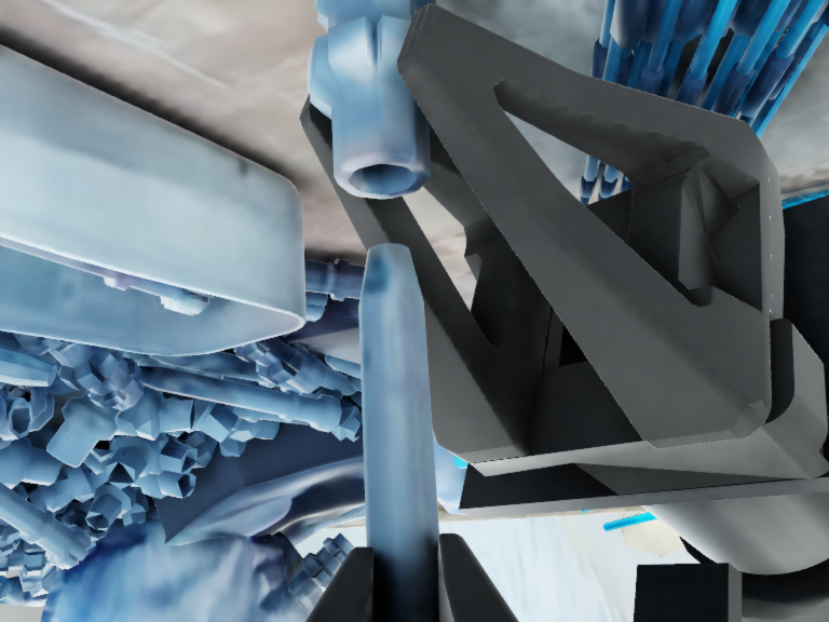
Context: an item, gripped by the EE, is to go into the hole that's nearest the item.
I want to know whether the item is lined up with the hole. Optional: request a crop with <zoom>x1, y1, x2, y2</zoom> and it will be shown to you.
<zoom>170, 90, 610, 530</zoom>
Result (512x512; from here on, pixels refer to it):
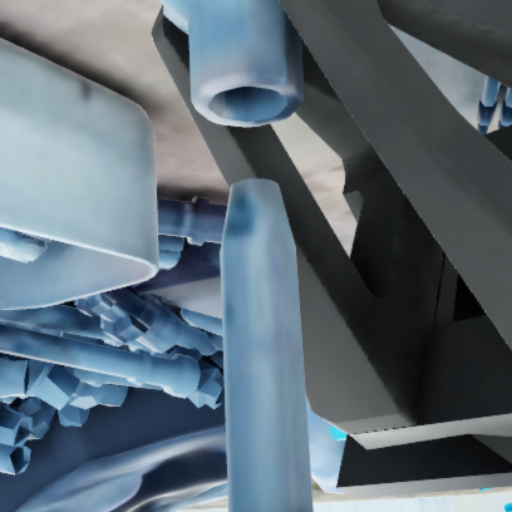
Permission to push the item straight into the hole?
No. Shift the item 7.0 mm toward the viewer. Then slide it straight in.
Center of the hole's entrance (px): (248, 104)
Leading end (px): (254, 187)
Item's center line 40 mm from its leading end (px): (269, 482)
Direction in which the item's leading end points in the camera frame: [-0.06, -0.96, 0.28]
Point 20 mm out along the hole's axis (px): (254, 245)
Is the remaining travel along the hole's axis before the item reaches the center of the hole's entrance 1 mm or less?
No
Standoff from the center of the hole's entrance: 9.3 mm
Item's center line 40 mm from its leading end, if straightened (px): (269, 482)
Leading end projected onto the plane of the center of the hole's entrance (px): (251, 126)
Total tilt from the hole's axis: 0°
